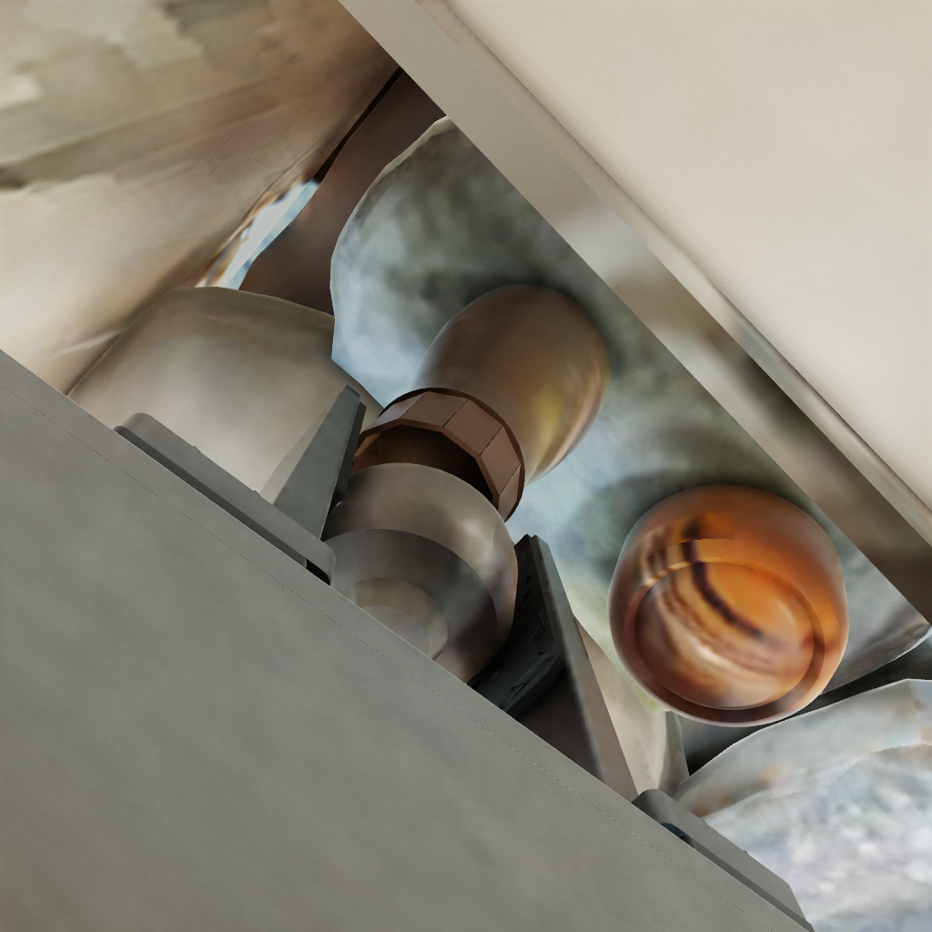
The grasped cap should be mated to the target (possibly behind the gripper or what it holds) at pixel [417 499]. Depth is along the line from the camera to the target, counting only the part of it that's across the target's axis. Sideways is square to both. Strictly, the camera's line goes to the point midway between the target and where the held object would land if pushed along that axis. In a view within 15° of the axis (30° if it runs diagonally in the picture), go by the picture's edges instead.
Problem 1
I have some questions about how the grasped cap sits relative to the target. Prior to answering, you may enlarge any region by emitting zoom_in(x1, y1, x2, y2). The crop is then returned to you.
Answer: zoom_in(340, 330, 700, 690)
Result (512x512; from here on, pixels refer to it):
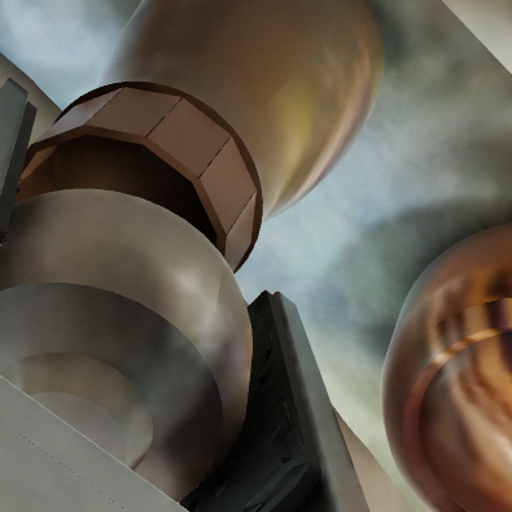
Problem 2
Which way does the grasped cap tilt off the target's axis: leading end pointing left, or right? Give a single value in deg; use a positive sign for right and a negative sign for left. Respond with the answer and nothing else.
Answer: -12
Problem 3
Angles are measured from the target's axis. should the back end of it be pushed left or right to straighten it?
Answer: left
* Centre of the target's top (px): [110, 240]
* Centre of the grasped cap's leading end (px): [97, 319]
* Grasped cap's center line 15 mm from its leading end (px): [78, 387]
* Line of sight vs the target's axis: 33°
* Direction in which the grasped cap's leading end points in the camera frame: [0.11, -0.48, 0.87]
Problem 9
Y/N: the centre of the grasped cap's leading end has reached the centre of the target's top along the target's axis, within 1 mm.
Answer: No
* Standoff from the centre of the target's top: 20.2 mm
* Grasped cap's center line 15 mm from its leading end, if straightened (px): [54, 376]
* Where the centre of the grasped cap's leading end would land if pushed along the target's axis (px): [146, 255]
